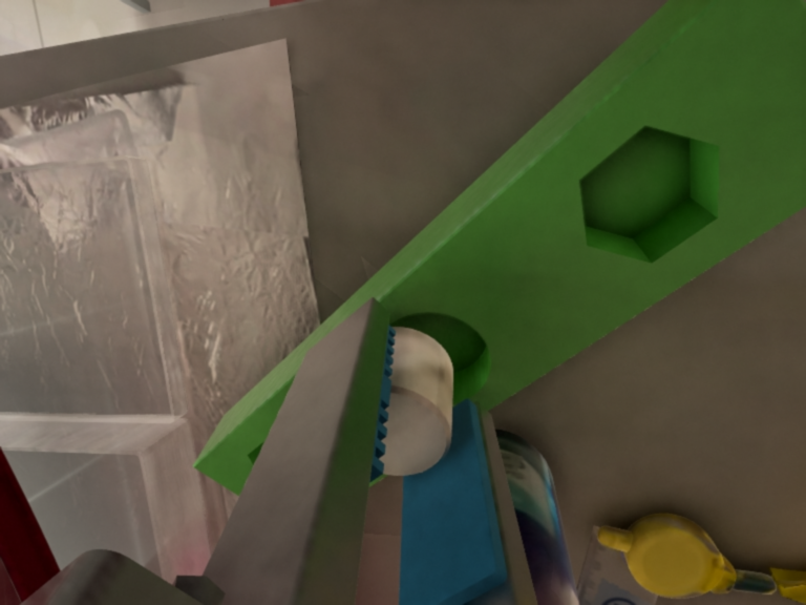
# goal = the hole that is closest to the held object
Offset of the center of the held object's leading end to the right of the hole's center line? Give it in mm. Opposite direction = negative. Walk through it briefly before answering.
Leading end at (401, 370), hole at (432, 361)
Gap along the axis ≈ 3.4 mm
Pushed straight in, it lands at (403, 362)
Its miss has a component of 28.7 px left
Scale that way ≈ 3.78 px/mm
Offset = 28.7 / 3.78 = 7.6 mm
Answer: -7.6

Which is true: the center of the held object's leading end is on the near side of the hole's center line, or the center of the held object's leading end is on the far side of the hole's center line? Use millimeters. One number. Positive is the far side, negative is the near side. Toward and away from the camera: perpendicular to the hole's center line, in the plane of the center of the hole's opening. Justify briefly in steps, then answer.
Leading end at (401, 370), hole at (432, 361)
Gap along the axis ≈ 3.4 mm
Pushed straight in, it lands at (403, 362)
Its miss has a component of 4.6 px to the far side
Scale that way ≈ 3.01 px/mm
Offset = 4.6 / 3.01 = 1.5 mm
Answer: 1.5

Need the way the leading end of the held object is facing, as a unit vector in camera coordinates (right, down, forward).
[0.11, -0.50, 0.86]

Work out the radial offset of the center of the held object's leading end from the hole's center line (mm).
7.7 mm
